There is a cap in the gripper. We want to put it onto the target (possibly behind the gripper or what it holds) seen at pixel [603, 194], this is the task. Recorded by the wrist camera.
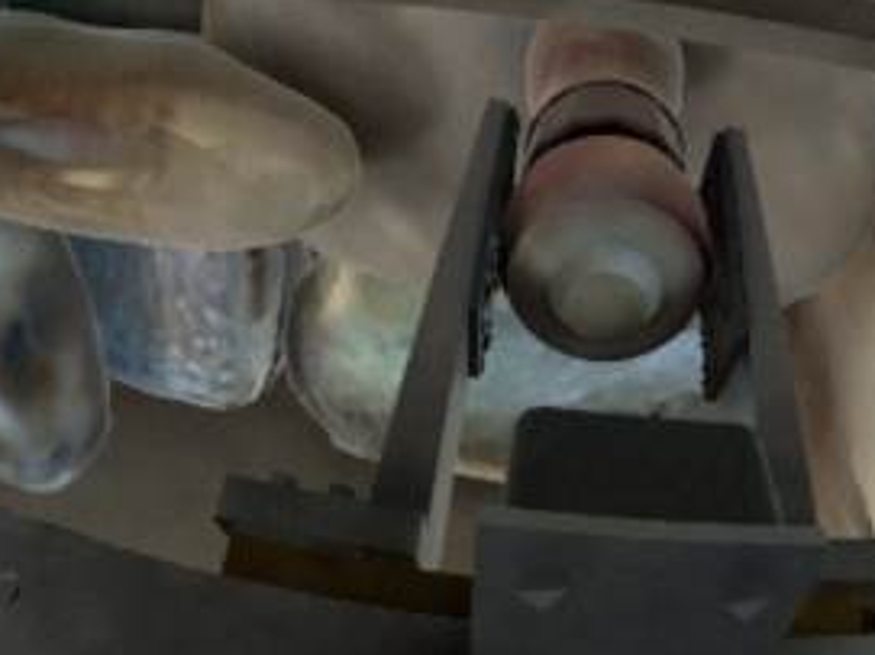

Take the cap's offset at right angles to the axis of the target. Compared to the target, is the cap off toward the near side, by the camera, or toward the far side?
Toward the far side, 5.2 mm.
